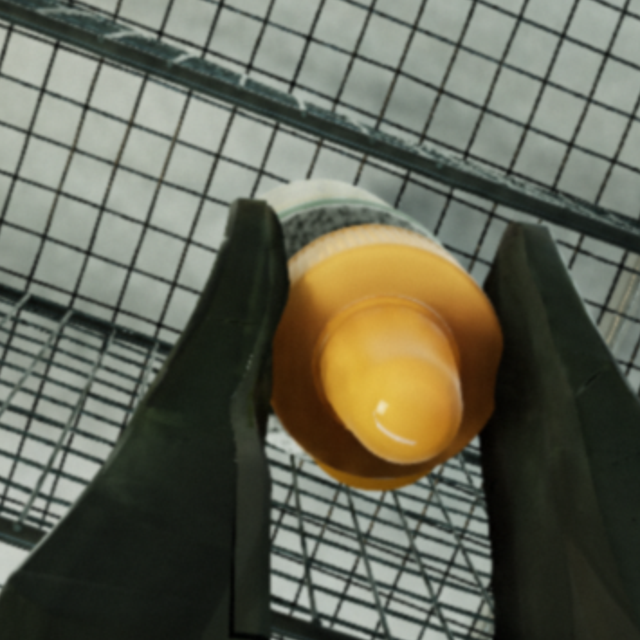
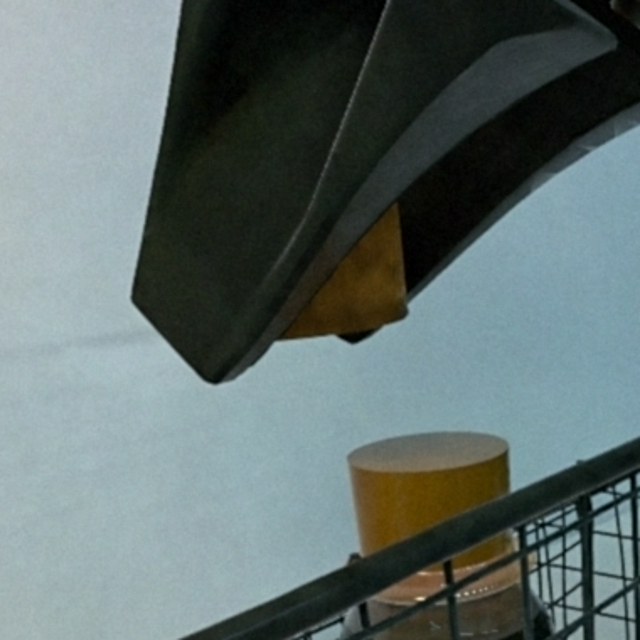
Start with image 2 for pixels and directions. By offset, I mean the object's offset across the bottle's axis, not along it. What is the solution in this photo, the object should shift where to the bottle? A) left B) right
B
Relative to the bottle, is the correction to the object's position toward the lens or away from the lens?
Toward the lens
